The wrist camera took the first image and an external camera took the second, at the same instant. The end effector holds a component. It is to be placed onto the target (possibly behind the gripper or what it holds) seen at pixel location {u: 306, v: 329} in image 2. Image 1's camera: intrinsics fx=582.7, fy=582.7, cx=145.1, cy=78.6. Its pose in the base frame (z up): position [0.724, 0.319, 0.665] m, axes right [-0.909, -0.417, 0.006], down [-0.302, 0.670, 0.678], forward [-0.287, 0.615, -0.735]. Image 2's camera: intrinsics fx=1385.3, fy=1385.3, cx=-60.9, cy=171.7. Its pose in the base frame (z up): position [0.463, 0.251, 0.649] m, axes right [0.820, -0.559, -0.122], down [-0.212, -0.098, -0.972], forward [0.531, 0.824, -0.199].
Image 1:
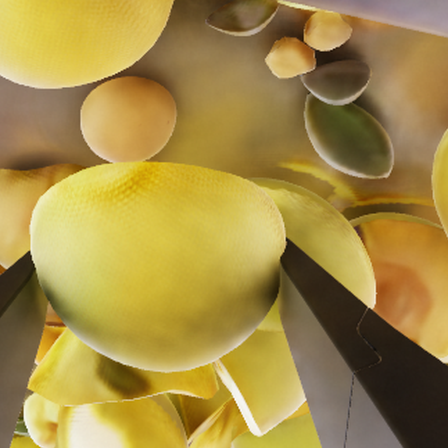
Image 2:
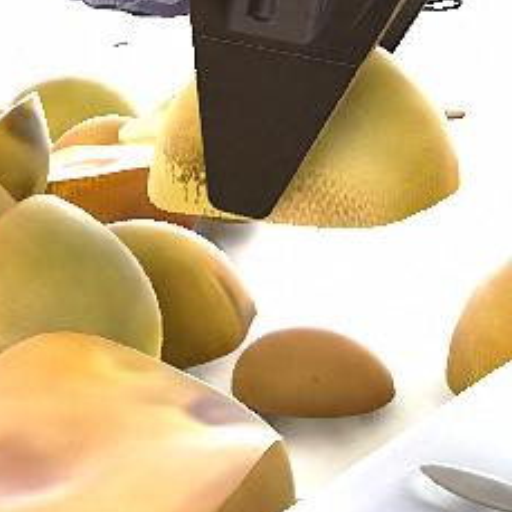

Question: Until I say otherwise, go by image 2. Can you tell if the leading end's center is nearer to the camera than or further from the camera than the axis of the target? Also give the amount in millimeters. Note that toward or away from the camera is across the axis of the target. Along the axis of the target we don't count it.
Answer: nearer, 8 mm

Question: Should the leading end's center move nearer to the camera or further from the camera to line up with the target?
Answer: further

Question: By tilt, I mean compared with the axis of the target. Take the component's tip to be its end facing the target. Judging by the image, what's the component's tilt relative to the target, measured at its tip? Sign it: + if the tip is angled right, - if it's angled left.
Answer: -5°

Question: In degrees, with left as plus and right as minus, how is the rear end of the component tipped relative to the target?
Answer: -5°

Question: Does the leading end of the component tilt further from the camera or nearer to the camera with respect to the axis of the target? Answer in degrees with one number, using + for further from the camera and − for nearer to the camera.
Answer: 1

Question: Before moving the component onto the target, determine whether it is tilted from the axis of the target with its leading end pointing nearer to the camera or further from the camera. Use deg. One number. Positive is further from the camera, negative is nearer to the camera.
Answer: 1
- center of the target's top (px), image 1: [127, 148]
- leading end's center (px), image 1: [155, 236]
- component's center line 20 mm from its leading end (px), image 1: [156, 308]
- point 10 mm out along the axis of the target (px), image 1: [127, 175]
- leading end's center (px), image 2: [297, 189]
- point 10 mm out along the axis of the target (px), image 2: [302, 283]
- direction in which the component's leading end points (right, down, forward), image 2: [0.04, 0.97, 0.24]
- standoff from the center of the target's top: 32 mm
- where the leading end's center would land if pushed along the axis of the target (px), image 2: [309, 342]
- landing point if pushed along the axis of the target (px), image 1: [153, 142]
